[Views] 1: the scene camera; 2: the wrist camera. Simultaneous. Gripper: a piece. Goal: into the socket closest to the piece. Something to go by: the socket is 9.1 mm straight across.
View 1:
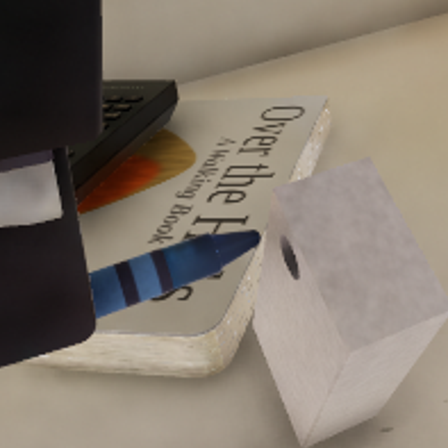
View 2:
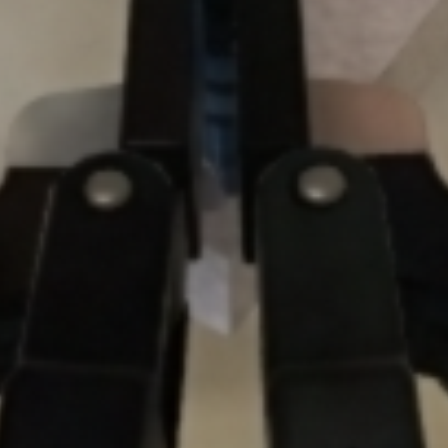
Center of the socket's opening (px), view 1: [289, 257]
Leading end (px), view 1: [260, 235]
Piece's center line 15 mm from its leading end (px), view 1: [184, 263]
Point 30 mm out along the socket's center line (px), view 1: [131, 314]
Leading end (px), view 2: [232, 192]
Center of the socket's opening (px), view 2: [205, 188]
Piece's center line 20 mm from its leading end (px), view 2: [227, 97]
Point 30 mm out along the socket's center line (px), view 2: [199, 43]
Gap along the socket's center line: 3.7 mm
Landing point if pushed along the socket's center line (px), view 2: [232, 209]
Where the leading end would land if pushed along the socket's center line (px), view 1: [278, 229]

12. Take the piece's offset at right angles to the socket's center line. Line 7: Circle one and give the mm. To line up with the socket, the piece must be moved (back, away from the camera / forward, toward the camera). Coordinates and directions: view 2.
Back, away from the camera, 4.2 mm

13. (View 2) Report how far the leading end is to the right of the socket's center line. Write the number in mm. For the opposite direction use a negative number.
3.9

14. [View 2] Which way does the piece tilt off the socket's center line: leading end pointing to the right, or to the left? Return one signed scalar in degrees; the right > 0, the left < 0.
1
